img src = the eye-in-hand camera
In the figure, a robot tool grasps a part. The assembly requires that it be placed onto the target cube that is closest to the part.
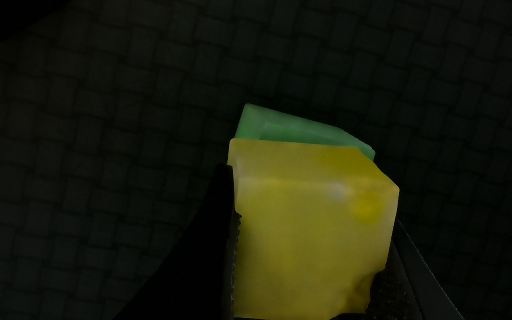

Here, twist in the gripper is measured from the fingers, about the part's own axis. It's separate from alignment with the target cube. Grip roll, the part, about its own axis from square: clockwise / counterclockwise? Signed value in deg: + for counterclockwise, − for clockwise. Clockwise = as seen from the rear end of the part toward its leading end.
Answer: 11
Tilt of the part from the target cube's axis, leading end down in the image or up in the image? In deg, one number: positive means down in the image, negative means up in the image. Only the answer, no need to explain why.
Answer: -1
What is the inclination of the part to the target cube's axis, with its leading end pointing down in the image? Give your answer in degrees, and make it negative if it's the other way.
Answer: -1
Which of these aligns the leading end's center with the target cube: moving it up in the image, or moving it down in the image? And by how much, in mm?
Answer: 0.6 mm up
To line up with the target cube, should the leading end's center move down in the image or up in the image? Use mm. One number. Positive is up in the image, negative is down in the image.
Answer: 0.6
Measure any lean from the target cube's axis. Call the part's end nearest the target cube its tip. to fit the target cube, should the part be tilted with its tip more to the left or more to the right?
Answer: left
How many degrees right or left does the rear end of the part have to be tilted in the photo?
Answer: 4° right.
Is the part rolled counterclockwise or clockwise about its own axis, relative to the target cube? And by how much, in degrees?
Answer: 12° counterclockwise
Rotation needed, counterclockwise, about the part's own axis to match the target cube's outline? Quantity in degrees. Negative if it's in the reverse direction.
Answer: -12
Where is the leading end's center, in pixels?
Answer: [287, 199]
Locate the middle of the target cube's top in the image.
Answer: [304, 192]
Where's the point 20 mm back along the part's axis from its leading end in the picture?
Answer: [299, 228]
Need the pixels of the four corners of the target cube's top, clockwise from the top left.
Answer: [264, 119], [378, 151], [340, 258], [229, 232]
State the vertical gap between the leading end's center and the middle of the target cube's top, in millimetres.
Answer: 4.0
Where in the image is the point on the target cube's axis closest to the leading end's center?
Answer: [307, 196]
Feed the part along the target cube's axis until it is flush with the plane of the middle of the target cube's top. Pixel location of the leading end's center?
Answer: [284, 194]
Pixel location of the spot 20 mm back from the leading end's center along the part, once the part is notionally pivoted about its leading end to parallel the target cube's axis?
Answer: [305, 226]
